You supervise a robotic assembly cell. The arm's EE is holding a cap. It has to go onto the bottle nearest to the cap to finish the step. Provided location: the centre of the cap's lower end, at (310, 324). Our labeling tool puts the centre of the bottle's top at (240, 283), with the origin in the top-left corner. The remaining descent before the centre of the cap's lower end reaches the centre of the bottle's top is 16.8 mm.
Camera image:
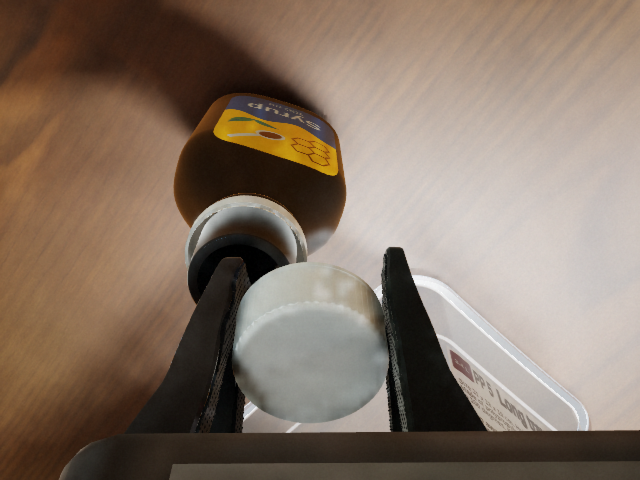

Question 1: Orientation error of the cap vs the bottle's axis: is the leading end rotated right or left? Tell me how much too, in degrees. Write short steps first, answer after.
Leading end at (310, 324)
10 mm back along its center line: (310, 355)
If it were straight, that would be at (309, 352)
The difference has a component of 1.3 px right
At about 5.14 px/mm, that's 1.3 / 5.14 = 0.3 mm
Its tail end leans asin(0.3 / 10) = 2° that way, so its leading end points left
Answer: Left, 2 degrees
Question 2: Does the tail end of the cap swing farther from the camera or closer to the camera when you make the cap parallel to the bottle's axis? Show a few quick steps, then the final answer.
Leading end at (310, 324)
10 mm back along its center line: (310, 355)
If it were straight, that would be at (309, 352)
The difference has a component of 3.1 px farther from the camera
At about 4.31 px/mm, that's 3.1 / 4.31 = 0.7 mm
Its tail end leans asin(0.7 / 10) = 4° that way, so its leading end points closer to the camera
Answer: Closer
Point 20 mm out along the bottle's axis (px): (230, 330)
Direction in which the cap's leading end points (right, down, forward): [-0.02, -0.49, 0.87]
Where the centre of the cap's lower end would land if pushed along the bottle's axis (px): (311, 285)
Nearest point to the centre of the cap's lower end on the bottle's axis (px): (232, 322)
